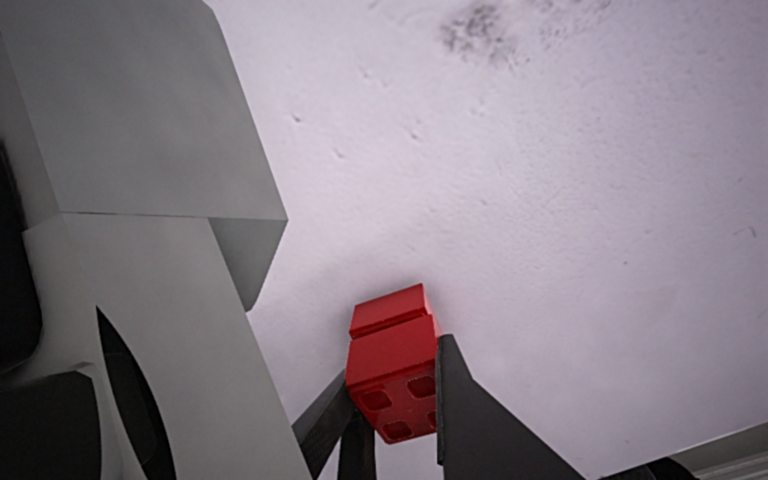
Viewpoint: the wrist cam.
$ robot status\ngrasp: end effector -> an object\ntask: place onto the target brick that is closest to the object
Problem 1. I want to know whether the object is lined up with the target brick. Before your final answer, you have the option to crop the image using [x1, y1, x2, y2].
[340, 240, 520, 420]
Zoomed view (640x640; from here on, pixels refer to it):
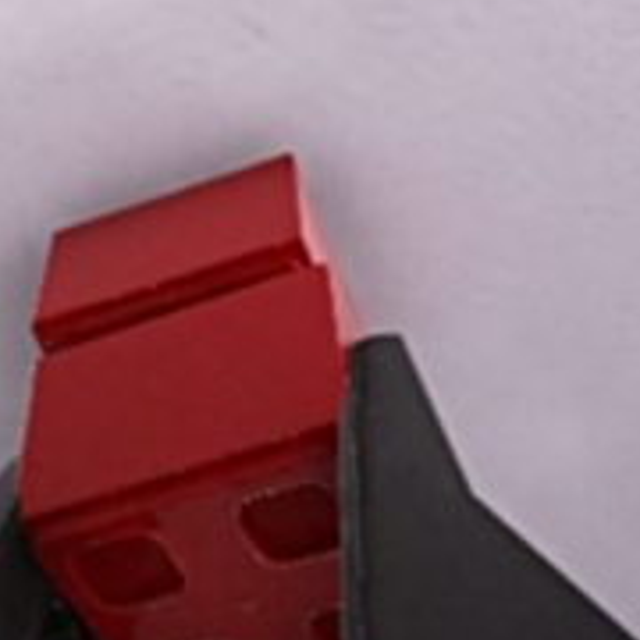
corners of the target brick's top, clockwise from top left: (40, 341), (295, 258), (386, 473), (142, 543)
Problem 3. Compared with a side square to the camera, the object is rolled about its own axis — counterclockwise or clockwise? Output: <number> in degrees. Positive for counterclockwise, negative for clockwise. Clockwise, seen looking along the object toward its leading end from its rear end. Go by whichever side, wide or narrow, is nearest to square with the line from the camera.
+22
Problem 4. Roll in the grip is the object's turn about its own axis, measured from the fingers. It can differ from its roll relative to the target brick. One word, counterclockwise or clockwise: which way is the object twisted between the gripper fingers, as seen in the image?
counterclockwise
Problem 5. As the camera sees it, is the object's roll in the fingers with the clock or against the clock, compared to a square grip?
against the clock
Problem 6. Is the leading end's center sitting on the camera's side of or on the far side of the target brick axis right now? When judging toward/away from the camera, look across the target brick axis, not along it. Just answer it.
camera's side
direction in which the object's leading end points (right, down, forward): [0.03, -0.48, 0.88]
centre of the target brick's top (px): (215, 408)
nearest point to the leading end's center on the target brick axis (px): (215, 450)
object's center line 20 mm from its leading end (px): (246, 594)
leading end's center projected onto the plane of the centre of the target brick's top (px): (238, 376)
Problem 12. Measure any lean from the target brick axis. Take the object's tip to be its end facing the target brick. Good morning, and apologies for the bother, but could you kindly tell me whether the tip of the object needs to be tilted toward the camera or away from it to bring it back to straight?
Away
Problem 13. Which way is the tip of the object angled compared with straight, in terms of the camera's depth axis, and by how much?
Toward the camera, 8°
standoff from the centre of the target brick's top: 6.7 mm
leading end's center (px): (239, 417)
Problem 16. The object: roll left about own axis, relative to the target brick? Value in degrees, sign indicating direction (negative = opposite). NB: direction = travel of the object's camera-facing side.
+3
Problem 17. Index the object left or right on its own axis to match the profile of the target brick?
right
